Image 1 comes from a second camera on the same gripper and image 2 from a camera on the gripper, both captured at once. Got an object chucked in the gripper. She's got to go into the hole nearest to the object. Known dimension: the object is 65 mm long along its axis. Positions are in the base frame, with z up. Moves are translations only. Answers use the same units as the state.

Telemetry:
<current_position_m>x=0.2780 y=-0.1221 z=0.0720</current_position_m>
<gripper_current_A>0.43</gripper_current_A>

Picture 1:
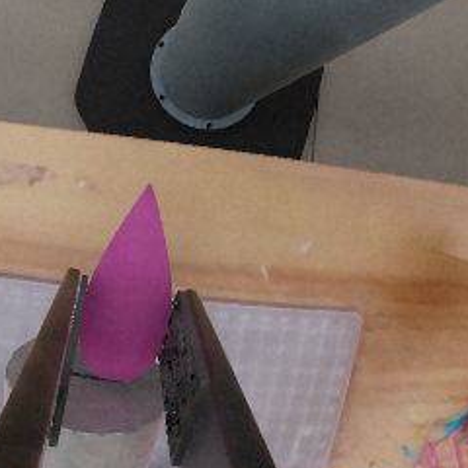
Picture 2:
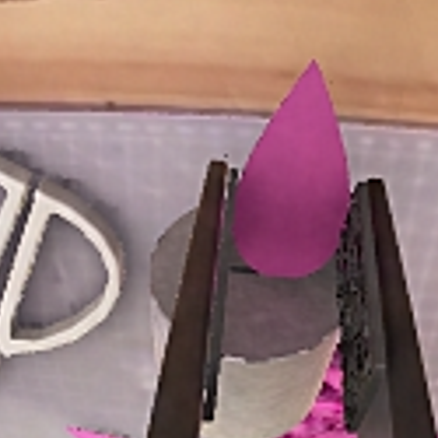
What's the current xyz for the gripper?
x=0.2780 y=-0.1221 z=0.0720
